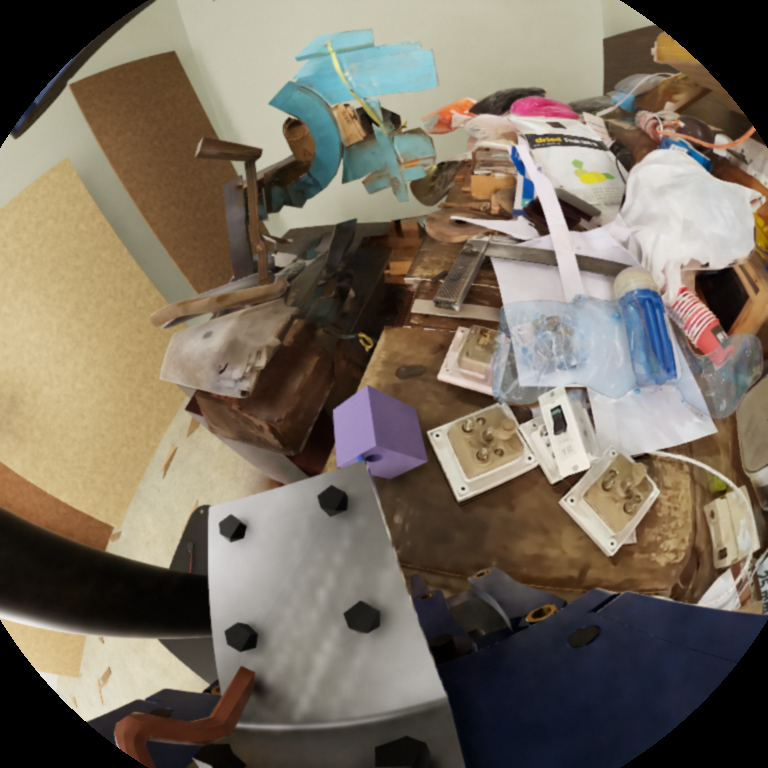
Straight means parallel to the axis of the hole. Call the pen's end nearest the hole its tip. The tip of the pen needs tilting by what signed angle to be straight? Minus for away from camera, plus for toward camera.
+12°

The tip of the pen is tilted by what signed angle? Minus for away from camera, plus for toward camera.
-12°

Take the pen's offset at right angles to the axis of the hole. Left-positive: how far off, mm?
9.2 mm

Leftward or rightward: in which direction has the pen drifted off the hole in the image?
Leftward

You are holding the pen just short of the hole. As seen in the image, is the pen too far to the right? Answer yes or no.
No

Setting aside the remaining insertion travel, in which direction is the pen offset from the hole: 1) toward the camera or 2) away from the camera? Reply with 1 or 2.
1

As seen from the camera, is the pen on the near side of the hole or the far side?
near
